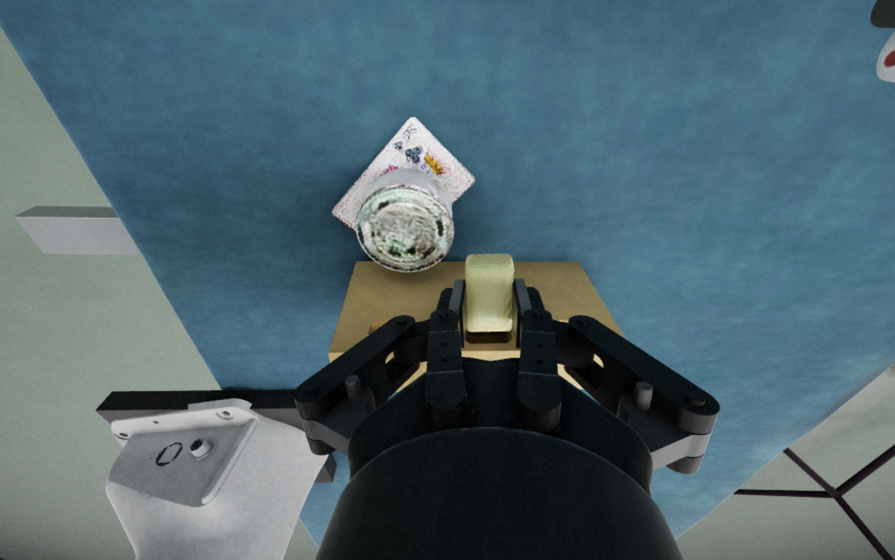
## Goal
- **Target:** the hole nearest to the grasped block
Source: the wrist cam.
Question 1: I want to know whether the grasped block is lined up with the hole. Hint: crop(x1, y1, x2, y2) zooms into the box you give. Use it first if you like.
crop(420, 220, 560, 360)
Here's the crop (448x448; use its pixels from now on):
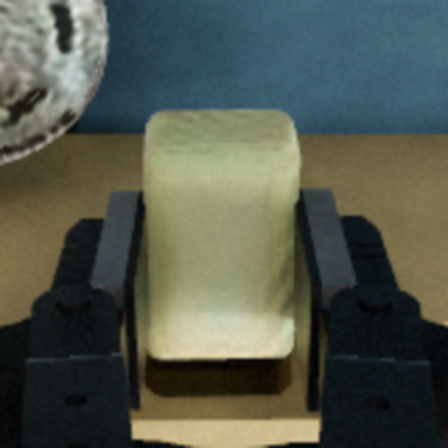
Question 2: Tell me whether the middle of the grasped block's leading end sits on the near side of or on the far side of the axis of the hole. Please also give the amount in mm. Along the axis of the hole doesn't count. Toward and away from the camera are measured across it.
0.1 mm to the far side
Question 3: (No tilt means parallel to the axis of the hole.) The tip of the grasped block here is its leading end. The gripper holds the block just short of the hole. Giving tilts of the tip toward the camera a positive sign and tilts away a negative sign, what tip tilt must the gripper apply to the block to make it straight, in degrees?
-14°
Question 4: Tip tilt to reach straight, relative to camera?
14° away from the camera.
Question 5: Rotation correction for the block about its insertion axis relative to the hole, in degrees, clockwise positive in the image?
-7
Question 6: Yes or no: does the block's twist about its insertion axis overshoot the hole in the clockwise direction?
Yes
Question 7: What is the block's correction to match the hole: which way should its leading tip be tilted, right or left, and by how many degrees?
Left, 8 degrees
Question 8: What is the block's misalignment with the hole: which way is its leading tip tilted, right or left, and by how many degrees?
Right, 8 degrees
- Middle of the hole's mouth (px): (217, 358)
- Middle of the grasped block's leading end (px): (221, 343)
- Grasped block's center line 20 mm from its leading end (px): (220, 244)
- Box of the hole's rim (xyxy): [142, 322, 291, 397]
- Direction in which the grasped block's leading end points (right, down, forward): [0.05, 0.92, 0.38]
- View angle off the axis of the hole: 45°
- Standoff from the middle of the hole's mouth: 3.7 mm
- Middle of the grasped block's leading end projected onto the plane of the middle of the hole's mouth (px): (219, 358)
